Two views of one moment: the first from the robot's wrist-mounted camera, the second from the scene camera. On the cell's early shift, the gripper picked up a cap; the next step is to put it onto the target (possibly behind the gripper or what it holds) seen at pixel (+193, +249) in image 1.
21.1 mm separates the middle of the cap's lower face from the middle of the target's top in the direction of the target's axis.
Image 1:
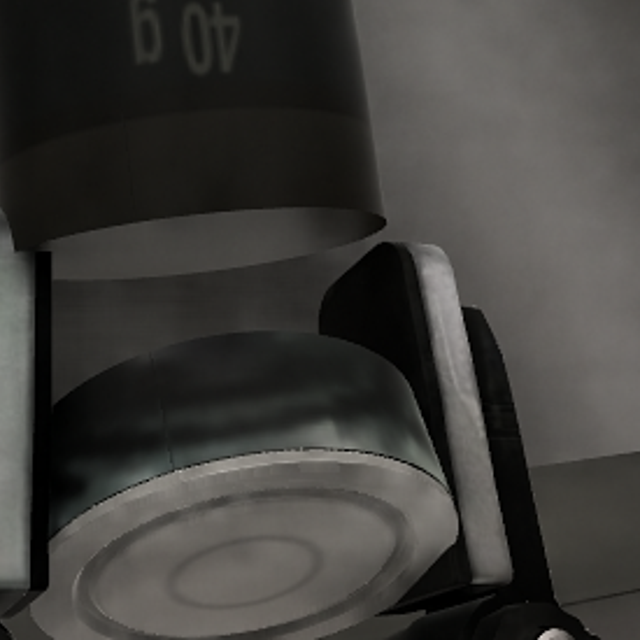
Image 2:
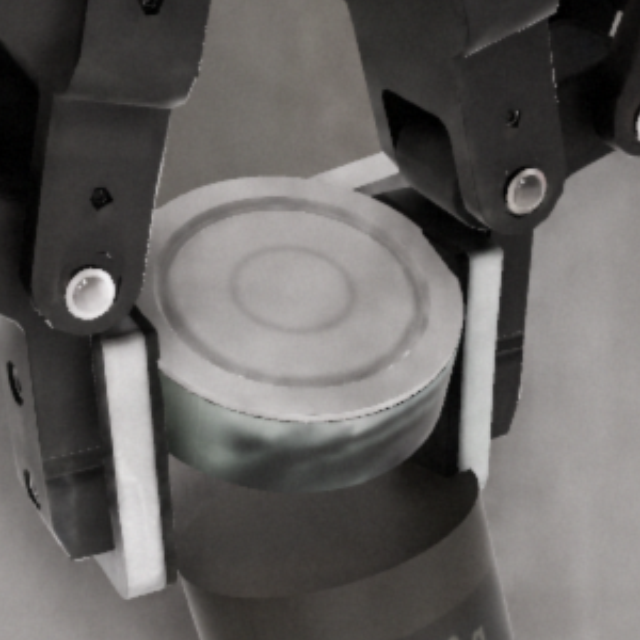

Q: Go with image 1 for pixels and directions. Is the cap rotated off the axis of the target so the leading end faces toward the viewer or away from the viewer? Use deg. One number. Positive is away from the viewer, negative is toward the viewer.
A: 33
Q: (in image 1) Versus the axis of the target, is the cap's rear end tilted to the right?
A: Yes
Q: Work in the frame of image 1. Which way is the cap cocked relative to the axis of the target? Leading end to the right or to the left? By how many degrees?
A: 5° left
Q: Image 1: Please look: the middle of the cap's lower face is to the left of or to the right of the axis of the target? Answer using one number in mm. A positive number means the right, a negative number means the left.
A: 0.2
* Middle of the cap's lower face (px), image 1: (219, 454)
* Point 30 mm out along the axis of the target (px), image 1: (227, 545)
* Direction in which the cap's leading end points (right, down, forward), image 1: [-0.14, -0.72, 0.68]
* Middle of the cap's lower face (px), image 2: (282, 365)
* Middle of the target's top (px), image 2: (324, 516)
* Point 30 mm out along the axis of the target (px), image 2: (263, 297)
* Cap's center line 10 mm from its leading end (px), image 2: (290, 305)
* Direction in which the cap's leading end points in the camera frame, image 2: [-0.13, 0.62, 0.77]
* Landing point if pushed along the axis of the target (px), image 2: (324, 517)
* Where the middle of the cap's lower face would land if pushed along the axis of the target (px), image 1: (196, 249)
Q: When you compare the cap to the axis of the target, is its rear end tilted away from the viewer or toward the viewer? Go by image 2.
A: Toward
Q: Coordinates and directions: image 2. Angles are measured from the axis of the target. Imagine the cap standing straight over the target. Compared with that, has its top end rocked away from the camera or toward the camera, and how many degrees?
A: Toward the camera, 29 degrees.
